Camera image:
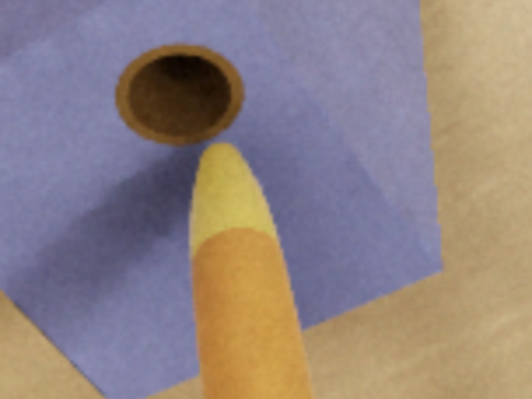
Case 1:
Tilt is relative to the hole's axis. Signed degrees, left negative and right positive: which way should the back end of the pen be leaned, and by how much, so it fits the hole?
-5.4°
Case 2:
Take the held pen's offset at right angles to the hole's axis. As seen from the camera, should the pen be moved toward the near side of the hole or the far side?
near
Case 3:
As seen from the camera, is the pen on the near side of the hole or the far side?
far
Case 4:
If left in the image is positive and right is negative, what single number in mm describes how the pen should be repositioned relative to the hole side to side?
+4.3 mm
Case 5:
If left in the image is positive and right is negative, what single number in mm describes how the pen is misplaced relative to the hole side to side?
-4.3 mm
